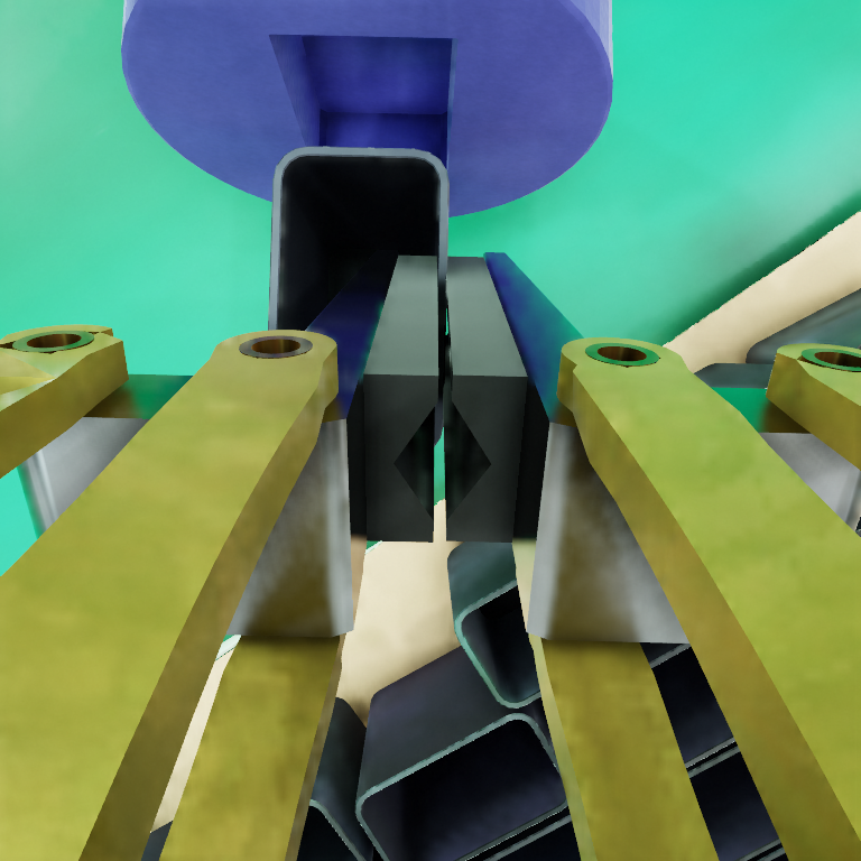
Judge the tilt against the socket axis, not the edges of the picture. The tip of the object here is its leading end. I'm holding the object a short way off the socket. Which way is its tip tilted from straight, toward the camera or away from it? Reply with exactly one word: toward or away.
toward

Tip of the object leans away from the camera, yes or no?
No
